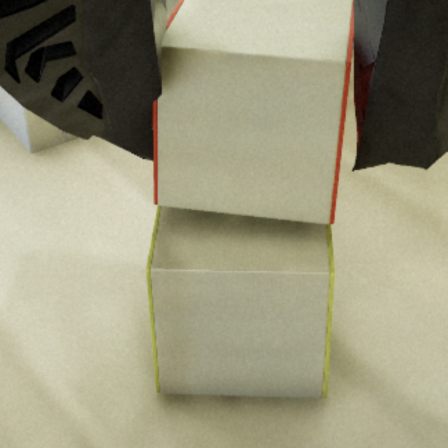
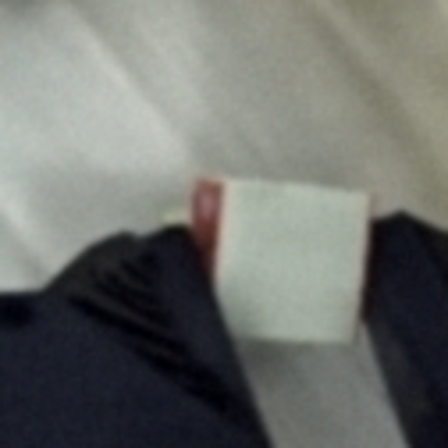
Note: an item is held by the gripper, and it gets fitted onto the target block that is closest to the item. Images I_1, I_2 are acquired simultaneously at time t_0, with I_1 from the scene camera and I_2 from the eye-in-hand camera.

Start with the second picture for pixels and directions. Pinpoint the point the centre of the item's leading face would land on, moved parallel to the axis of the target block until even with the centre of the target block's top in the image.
[254, 246]

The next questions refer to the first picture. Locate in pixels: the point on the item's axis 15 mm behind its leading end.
[257, 97]

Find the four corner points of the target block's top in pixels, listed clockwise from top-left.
[163, 169], [327, 171], [335, 273], [144, 269]

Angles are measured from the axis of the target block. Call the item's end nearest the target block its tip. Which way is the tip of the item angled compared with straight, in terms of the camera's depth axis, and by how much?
Toward the camera, 4°

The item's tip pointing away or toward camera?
toward

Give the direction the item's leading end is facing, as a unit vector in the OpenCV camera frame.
[-0.02, 0.87, 0.50]

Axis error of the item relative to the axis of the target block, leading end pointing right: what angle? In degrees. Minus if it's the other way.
-3

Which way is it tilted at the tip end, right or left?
left

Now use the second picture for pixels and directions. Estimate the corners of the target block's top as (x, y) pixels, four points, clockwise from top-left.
[178, 225], [315, 222], [312, 350], [178, 355]

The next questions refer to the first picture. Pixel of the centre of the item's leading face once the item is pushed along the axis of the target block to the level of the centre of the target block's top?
[253, 185]

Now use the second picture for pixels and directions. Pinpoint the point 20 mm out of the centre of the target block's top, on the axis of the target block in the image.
[264, 310]

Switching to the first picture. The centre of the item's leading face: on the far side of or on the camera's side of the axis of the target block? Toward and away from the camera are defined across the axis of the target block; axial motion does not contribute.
Far side

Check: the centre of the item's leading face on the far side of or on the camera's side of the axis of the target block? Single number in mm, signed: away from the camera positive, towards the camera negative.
9.5

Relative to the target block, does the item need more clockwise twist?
No.

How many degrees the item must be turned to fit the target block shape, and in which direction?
6° counterclockwise

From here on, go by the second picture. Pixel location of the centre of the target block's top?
[246, 289]

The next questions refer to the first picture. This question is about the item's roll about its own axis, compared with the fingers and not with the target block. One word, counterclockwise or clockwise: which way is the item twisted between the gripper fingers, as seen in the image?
clockwise

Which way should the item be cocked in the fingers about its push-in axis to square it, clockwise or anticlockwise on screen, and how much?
anticlockwise, 6°

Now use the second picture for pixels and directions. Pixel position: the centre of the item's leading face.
[257, 248]

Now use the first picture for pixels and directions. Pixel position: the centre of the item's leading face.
[253, 173]

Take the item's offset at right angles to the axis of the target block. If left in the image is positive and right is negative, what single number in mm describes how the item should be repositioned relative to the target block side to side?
+1.9 mm

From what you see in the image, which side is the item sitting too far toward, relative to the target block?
The right

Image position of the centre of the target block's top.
[242, 216]

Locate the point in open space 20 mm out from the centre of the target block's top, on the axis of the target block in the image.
[241, 116]
